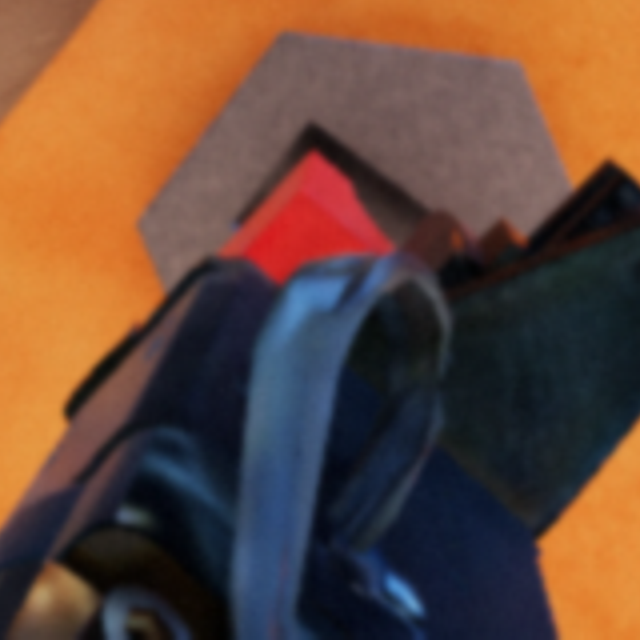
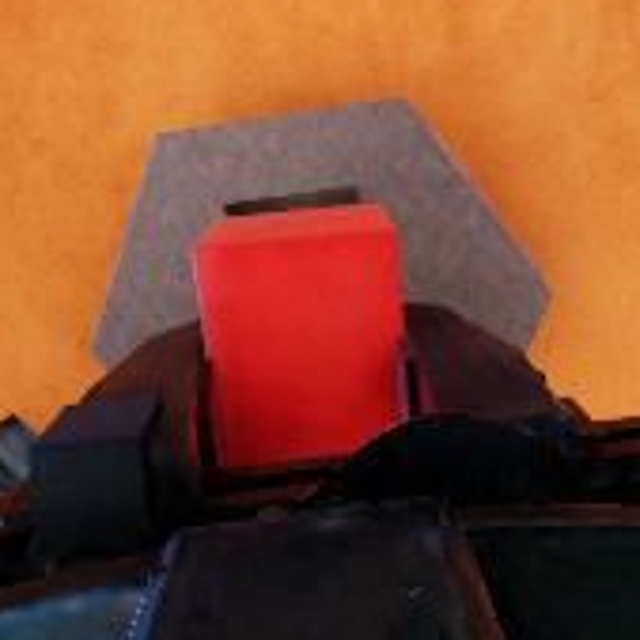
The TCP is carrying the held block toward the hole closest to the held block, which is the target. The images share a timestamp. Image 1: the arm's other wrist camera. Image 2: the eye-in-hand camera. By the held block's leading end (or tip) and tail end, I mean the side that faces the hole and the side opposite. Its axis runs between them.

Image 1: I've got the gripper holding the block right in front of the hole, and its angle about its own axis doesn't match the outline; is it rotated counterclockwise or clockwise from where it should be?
It's rotated 4° clockwise from where it should be.
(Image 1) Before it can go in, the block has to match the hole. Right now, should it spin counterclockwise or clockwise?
counterclockwise
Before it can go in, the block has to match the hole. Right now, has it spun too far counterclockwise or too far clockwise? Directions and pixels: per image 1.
clockwise
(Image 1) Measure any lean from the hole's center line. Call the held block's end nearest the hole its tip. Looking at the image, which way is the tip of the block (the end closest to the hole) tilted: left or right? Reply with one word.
right
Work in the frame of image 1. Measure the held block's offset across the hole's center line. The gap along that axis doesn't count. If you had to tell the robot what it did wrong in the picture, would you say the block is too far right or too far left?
I'd say it's too far left.
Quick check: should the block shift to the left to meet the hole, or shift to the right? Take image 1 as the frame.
It should shift to the right.
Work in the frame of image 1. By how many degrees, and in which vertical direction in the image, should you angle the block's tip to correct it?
7° down
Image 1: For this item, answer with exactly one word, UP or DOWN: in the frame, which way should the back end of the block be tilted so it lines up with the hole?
UP
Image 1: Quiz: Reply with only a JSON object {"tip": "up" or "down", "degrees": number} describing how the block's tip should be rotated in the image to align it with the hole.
{"tip": "down", "degrees": 7}
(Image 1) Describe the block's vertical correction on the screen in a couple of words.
Move it up
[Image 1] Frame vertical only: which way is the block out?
Toward the bottom
